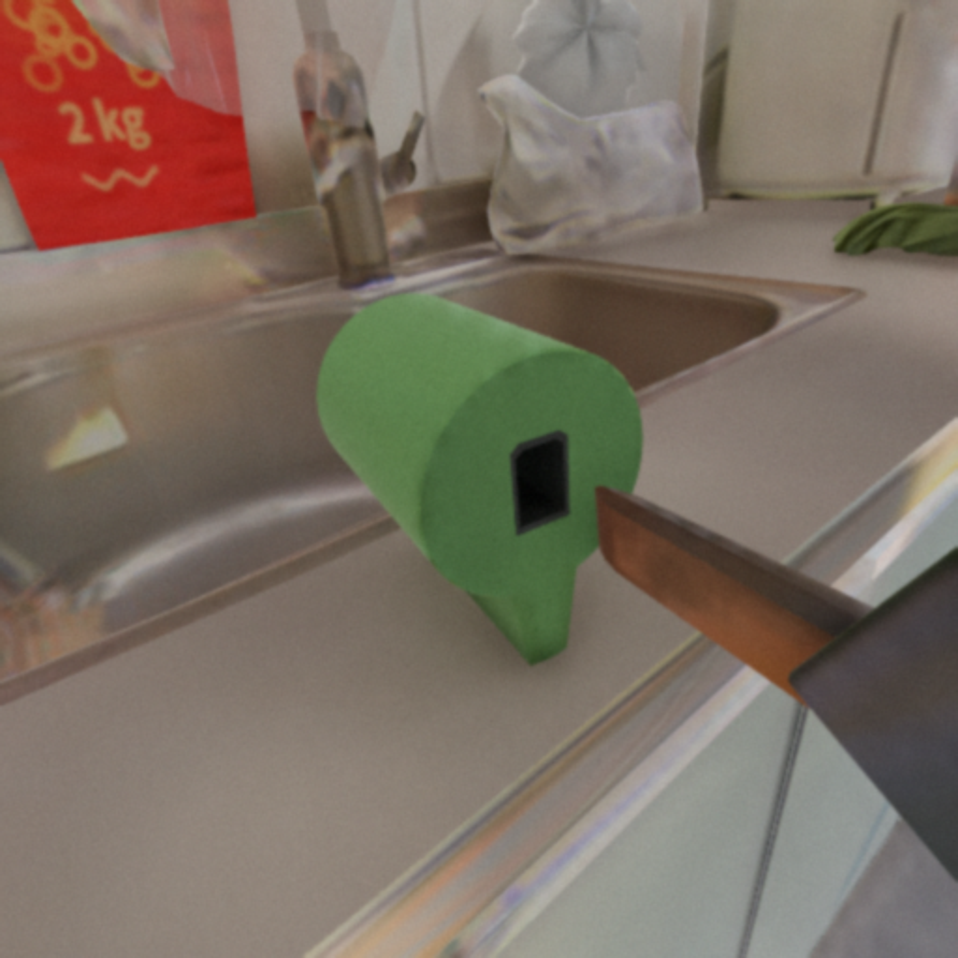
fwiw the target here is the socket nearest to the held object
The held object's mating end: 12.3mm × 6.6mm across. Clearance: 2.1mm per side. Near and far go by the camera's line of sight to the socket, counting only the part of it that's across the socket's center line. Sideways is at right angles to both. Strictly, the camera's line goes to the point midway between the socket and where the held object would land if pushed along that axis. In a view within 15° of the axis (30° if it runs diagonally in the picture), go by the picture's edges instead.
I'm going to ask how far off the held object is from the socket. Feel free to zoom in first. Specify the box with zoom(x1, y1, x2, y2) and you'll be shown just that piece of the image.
zoom(350, 350, 800, 800)
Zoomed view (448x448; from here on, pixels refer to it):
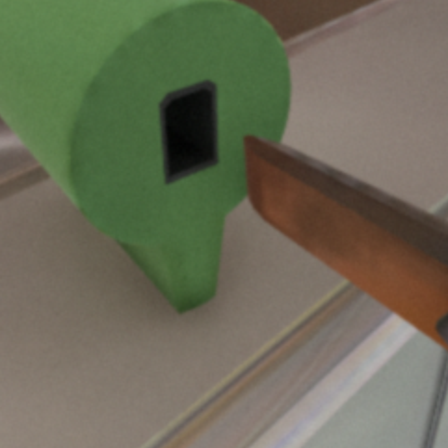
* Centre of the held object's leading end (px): (245, 164)
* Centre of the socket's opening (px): (190, 132)
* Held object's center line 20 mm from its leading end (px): (333, 215)
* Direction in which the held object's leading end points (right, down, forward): [-0.46, -0.31, 0.83]
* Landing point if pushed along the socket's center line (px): (184, 122)
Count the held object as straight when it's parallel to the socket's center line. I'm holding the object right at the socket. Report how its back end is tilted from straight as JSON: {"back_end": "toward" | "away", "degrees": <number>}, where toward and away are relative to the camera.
{"back_end": "toward", "degrees": 5}
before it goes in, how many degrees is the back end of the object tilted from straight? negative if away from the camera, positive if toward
+5°
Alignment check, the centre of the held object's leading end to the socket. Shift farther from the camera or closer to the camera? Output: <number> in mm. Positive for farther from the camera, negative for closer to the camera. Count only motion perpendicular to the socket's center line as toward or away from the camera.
2.7
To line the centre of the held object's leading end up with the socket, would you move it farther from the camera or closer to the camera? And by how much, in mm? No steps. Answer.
2.7 mm farther
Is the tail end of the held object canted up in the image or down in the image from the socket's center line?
Up
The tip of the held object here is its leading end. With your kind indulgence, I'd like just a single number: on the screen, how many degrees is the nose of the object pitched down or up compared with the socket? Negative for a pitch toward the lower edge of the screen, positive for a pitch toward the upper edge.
-3°
